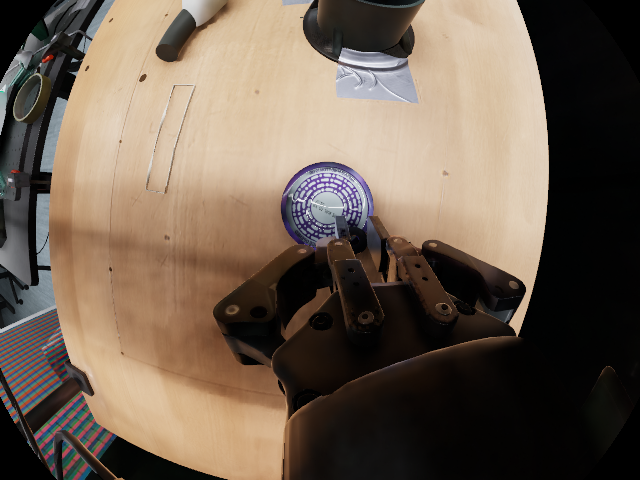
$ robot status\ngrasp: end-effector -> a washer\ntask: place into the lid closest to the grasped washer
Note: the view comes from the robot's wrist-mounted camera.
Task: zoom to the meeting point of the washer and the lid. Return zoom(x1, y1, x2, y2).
zoom(250, 140, 500, 390)
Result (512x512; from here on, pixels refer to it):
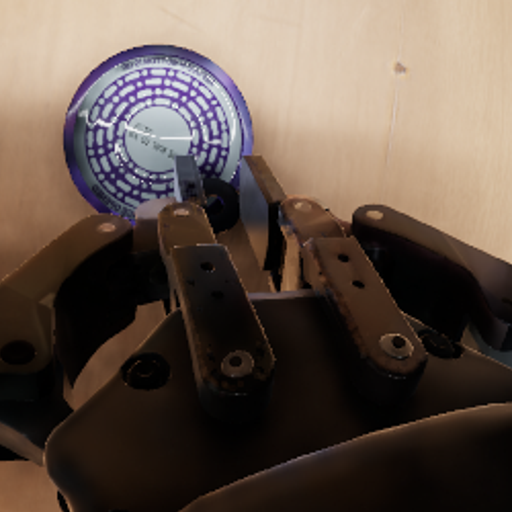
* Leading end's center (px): [212, 206]
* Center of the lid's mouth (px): [159, 139]
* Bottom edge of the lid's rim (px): [158, 224]
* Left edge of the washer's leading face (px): [184, 206]
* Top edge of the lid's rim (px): [159, 54]
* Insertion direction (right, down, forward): [-0.02, -0.12, 0.99]
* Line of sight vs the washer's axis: 20°
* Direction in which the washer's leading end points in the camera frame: [0.00, 0.31, 0.95]
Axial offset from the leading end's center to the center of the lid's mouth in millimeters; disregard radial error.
Hard to tell from nearly end-on: about 0 to 14 mm. A look from the side would settle it.
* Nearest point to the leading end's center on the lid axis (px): [159, 138]
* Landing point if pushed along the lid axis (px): [210, 204]
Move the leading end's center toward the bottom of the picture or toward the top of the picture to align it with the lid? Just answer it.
Up
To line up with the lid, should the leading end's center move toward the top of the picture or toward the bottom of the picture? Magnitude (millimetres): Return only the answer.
23.0 mm up
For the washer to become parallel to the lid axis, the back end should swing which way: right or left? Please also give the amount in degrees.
Can't tell exactly from this view: somewhere between 35° left and 44° right. A closer look or another angle would help.
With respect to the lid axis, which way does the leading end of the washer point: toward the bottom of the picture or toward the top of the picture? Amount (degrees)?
Can't tell exactly from this view: somewhere between 40° up and 39° down. I'd look again from closer, or from another side.
